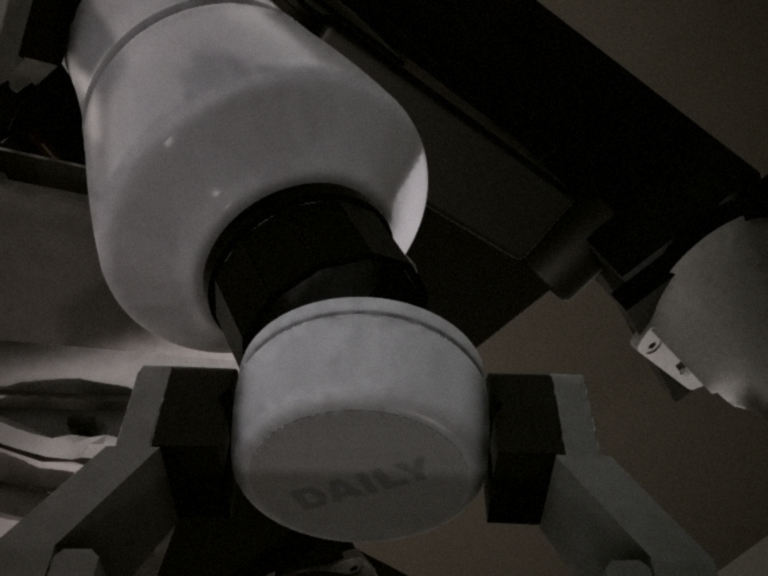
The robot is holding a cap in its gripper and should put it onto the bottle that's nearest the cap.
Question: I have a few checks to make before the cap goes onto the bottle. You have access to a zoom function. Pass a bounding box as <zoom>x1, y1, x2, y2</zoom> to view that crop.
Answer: <zoom>130, 136, 570, 576</zoom>
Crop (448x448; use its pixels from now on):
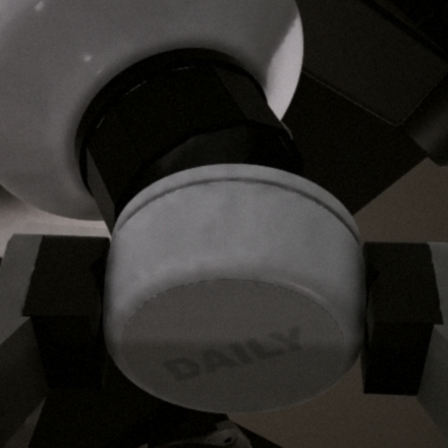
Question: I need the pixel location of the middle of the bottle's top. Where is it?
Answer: (211, 201)
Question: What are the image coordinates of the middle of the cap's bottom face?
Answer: (237, 252)
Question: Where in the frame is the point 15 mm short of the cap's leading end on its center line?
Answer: (233, 329)
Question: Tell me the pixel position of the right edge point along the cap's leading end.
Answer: (357, 224)
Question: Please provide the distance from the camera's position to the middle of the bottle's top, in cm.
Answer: 14.7 cm
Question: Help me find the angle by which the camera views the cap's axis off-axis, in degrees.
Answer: 49°
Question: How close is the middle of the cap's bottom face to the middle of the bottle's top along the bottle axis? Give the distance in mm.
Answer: 10.0 mm
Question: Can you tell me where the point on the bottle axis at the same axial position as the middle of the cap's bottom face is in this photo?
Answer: (236, 243)
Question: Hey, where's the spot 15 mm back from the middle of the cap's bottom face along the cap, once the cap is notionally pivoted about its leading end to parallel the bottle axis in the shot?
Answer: (277, 323)
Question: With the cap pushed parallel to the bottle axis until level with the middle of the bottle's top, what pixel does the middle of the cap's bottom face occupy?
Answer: (213, 211)
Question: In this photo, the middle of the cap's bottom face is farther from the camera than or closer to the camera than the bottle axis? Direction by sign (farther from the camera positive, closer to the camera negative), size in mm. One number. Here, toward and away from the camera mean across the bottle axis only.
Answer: +2.3
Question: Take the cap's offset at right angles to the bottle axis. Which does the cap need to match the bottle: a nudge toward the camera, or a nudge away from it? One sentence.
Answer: It needs a nudge toward the camera.
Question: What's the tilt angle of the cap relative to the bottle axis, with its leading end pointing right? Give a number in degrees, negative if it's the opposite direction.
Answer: +24
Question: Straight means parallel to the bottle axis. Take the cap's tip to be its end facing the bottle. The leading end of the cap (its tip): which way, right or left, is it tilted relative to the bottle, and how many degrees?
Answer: Right, 24°
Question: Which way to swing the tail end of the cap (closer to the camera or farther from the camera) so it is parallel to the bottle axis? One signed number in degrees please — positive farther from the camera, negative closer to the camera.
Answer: +10
